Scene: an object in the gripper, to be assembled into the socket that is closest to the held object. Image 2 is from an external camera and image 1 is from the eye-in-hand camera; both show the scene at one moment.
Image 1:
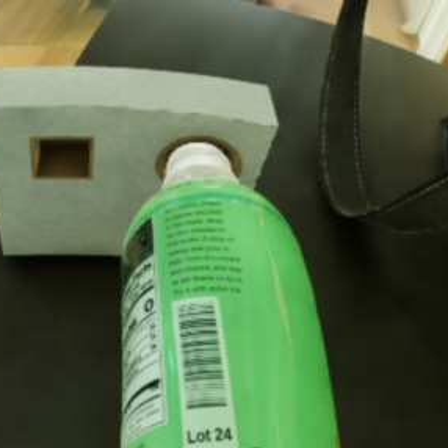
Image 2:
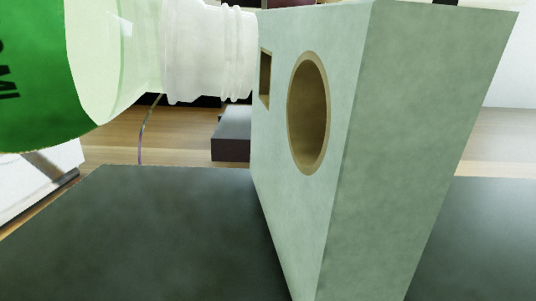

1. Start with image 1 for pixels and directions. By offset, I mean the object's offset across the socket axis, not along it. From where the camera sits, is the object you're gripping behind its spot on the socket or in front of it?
In front
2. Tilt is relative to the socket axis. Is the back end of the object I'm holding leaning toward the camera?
Yes.
